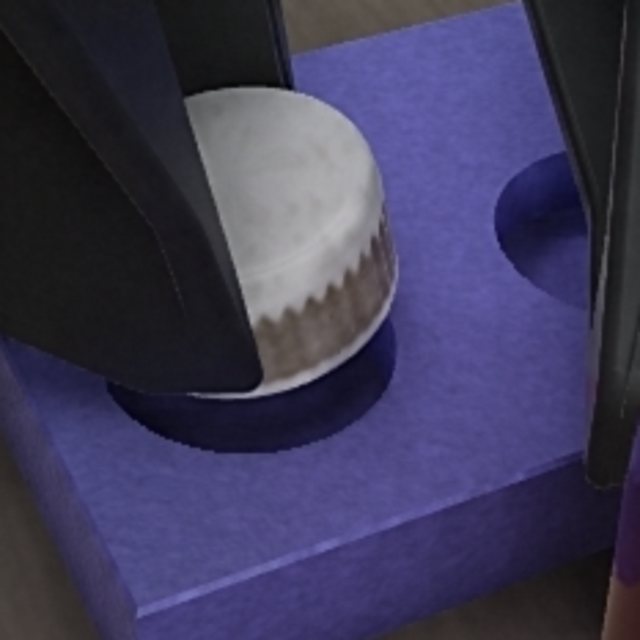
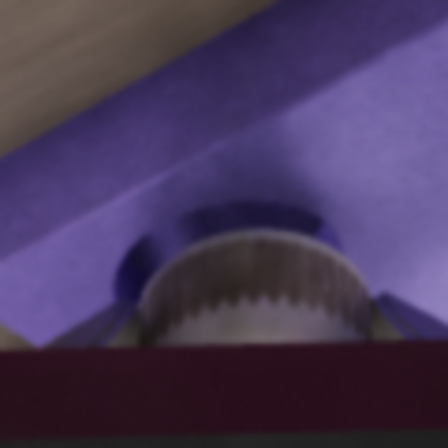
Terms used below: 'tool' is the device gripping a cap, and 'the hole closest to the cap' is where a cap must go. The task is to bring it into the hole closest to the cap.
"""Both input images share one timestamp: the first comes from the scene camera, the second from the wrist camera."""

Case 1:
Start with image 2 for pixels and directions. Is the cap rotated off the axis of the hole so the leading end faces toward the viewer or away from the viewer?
away
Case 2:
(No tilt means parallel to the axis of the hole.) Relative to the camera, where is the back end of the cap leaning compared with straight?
Toward the camera
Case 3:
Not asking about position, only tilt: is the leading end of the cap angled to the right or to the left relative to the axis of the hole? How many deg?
right, 6 degrees
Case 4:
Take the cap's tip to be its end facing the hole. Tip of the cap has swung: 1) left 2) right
2
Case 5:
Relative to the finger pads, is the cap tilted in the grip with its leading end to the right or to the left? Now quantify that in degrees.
Can't tell exactly from this view: probably between 11 degrees left and 18 degrees right. A closer look or another angle would help.
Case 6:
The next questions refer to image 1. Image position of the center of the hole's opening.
x=248, y=344
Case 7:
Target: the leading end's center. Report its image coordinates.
x=251, y=285
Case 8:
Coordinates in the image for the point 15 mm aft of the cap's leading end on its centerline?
x=225, y=180
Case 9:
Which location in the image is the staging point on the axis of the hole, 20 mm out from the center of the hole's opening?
x=248, y=193
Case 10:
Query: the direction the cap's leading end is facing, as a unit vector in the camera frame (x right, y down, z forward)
[0.11, 0.71, 0.70]
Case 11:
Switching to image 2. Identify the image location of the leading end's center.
x=255, y=316
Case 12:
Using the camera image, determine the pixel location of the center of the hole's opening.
x=230, y=276
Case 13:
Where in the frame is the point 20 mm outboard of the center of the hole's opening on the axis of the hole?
x=252, y=433
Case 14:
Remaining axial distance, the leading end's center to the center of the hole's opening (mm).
6 mm
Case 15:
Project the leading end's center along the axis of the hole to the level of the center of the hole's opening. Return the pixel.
x=248, y=273
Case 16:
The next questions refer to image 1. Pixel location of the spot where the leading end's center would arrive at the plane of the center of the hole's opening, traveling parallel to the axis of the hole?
x=251, y=328
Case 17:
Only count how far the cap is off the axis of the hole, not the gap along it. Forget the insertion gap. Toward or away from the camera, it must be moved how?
Toward the camera
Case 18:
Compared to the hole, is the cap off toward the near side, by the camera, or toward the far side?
Toward the far side, 2 mm.
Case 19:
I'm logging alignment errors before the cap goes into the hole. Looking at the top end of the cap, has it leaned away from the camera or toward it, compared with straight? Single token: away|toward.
toward
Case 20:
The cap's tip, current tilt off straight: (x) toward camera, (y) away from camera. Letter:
y
